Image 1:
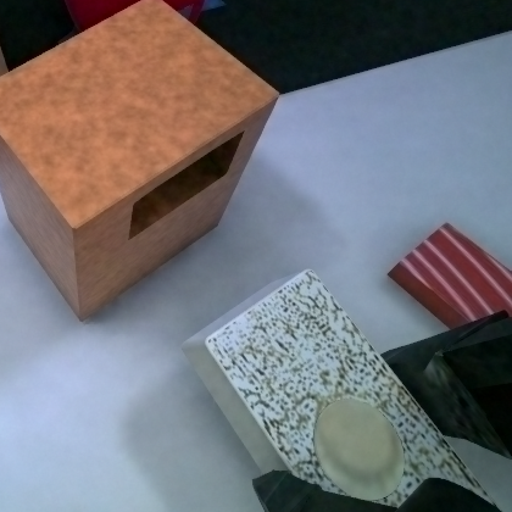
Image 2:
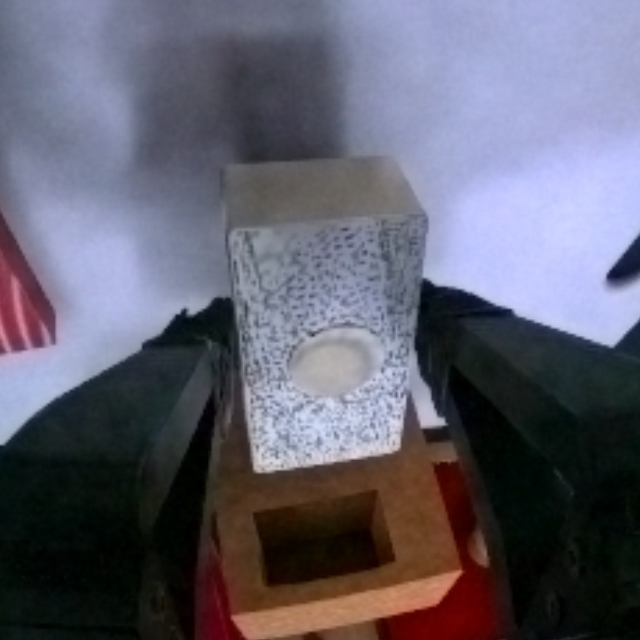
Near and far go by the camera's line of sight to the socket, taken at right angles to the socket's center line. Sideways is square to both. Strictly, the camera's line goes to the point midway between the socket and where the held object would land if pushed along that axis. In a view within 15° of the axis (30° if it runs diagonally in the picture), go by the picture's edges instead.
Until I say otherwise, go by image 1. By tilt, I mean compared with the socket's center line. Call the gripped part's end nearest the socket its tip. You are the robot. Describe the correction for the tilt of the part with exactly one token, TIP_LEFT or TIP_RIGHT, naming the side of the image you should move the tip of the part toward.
TIP_LEFT
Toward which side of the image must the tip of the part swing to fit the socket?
Left
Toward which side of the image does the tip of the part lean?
Right
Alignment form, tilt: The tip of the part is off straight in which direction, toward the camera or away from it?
The tip is off straight by 9° toward the camera.
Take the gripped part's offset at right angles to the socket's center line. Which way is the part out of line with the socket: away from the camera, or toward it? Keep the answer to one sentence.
It is out of line away from the camera.
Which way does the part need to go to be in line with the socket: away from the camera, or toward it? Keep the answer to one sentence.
It needs to go toward the camera.
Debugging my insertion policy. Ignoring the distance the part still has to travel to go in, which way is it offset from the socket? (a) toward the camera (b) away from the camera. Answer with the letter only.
b
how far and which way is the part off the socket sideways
10.9 mm left
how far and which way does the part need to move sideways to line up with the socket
10.9 mm right
